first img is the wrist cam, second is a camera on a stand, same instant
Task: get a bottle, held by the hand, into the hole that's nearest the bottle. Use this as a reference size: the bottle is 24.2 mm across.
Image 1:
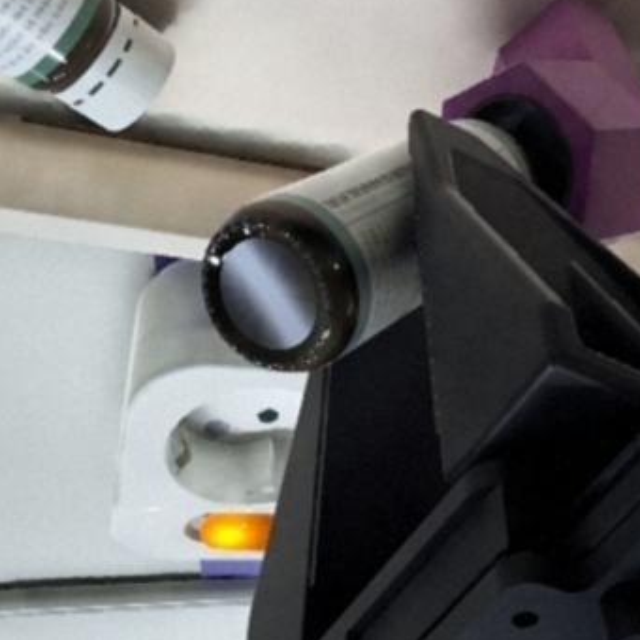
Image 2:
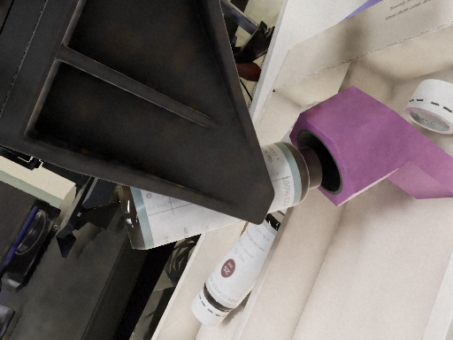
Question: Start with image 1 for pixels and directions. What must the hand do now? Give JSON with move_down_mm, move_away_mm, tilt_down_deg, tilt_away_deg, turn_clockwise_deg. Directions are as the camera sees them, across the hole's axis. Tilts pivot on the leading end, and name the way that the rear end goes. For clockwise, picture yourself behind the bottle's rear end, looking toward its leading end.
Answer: {"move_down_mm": -0.7, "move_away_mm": -0.4, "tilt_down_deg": -10, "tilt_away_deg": 10, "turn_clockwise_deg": 0}
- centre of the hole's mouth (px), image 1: (509, 169)
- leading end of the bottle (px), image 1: (495, 174)
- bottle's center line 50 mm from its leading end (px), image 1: (347, 252)
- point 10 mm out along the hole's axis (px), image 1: (476, 172)
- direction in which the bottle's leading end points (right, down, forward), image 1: [0.42, -0.24, 0.88]
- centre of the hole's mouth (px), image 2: (318, 162)
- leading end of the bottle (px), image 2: (310, 166)
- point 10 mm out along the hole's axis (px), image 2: (296, 174)
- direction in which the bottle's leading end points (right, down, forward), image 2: [0.93, -0.24, 0.26]
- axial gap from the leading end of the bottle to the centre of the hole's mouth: 0.39 cm
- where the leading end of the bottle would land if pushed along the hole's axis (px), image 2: (319, 162)
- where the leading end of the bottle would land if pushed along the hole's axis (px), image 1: (507, 173)
